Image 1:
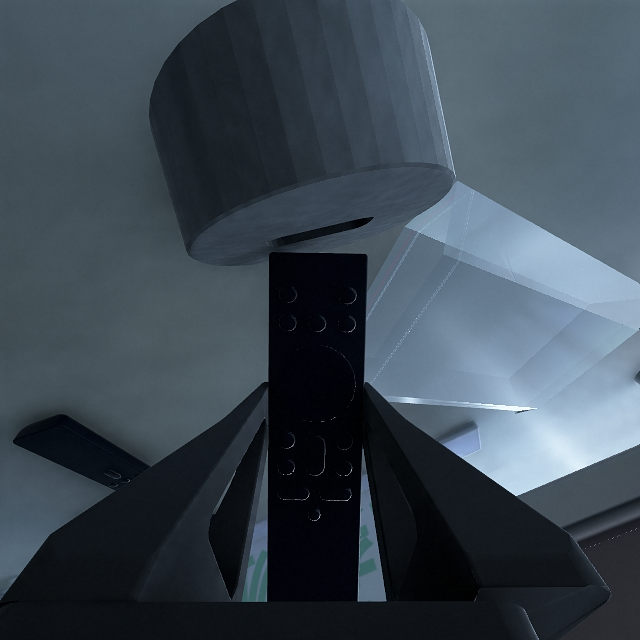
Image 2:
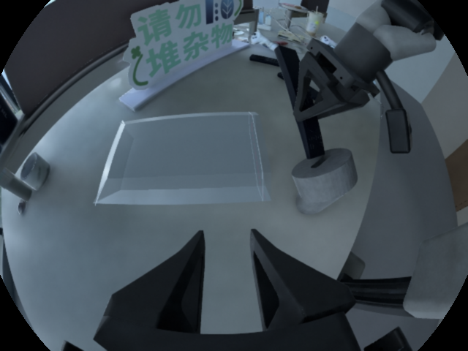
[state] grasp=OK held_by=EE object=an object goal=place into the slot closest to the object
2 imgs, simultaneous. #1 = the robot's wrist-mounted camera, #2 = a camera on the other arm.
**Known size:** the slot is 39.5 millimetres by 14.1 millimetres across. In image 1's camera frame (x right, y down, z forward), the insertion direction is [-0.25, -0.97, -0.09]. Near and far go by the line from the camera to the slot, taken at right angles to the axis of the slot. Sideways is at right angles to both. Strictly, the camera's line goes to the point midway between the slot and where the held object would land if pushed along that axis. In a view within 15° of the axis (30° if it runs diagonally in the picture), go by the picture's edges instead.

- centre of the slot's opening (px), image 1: [319, 232]
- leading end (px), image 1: [318, 254]
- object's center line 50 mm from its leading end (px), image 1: [316, 377]
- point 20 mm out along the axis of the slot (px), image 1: [333, 285]
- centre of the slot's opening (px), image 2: [320, 161]
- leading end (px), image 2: [315, 157]
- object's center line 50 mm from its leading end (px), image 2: [308, 122]
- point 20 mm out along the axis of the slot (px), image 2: [316, 148]
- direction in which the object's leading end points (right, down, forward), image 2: [0.22, 0.97, 0.10]
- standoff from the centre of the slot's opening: 6.4 mm
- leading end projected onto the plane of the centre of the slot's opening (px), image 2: [317, 161]
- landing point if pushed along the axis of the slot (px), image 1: [314, 238]
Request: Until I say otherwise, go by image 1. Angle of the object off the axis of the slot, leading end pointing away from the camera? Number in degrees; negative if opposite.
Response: 1.4
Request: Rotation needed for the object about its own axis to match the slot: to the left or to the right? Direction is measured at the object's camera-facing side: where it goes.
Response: right
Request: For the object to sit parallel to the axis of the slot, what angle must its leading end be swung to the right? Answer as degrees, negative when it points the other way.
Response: -15.2
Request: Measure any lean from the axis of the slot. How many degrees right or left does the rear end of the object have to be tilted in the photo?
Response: 15.2° right.
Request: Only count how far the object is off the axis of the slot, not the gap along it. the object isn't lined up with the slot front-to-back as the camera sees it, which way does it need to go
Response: forward, toward the camera
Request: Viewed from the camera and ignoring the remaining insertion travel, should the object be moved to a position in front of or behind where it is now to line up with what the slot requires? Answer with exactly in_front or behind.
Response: in_front
